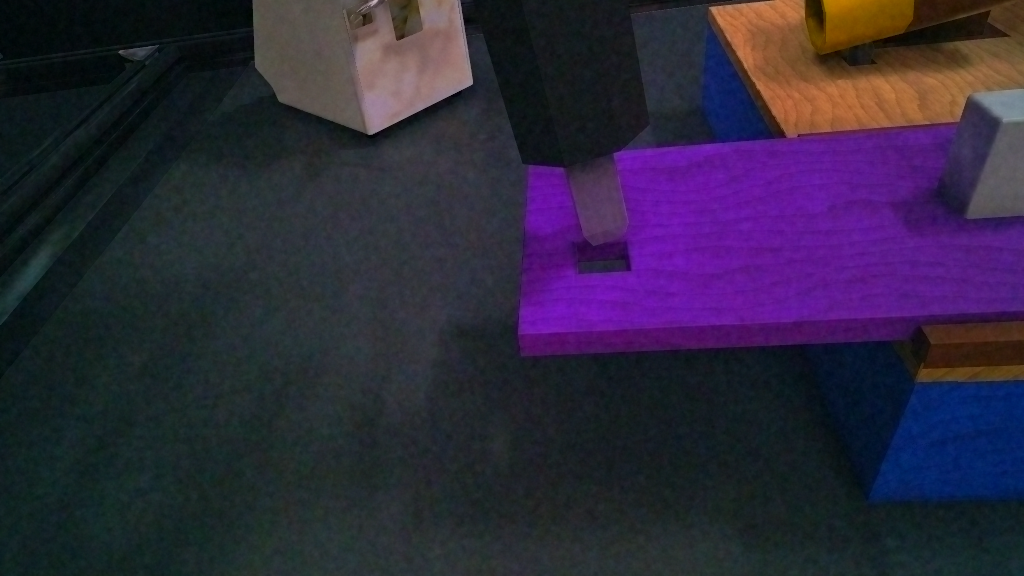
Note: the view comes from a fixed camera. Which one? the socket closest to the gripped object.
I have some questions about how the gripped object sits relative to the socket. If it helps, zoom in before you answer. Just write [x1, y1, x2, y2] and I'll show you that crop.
[480, 50, 740, 310]
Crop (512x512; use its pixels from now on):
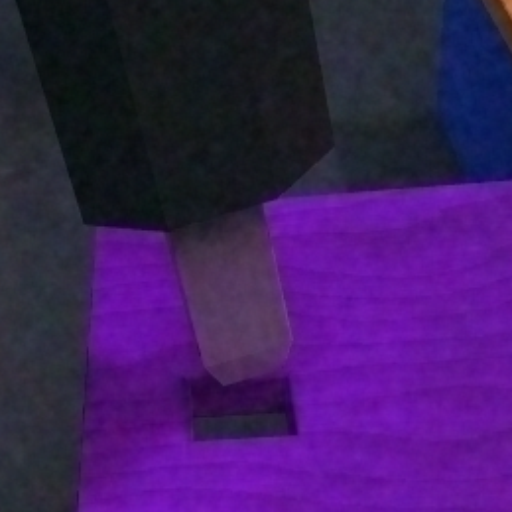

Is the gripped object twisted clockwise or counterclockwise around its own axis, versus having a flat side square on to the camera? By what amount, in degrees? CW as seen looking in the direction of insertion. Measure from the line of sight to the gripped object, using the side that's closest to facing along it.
Counterclockwise, 5°

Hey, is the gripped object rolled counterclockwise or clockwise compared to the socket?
Counterclockwise

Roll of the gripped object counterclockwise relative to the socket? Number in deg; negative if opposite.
9

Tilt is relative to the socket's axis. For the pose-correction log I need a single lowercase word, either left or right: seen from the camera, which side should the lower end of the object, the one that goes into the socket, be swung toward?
left

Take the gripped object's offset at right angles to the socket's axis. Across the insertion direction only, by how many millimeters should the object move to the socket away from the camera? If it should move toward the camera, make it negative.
-3 mm

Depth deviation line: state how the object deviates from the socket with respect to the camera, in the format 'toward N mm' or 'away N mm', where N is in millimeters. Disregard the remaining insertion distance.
away 3 mm

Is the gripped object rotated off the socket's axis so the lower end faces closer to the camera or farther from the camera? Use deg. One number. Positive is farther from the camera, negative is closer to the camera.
-4

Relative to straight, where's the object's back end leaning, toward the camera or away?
It's leaning away from the camera.

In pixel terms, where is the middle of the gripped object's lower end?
[246, 363]

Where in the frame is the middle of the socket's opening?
[240, 403]

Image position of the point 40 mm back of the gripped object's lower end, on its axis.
[162, 18]

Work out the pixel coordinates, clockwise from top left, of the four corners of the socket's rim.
[187, 376], [288, 370], [296, 432], [189, 438]

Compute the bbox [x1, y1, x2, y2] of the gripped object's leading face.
[206, 337, 289, 391]

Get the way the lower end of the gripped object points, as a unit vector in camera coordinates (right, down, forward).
[0.28, 0.79, 0.54]

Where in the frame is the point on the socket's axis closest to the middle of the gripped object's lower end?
[239, 378]

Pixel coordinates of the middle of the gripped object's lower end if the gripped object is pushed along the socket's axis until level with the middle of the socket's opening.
[247, 388]

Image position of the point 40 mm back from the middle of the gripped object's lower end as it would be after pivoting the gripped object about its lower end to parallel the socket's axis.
[236, 14]
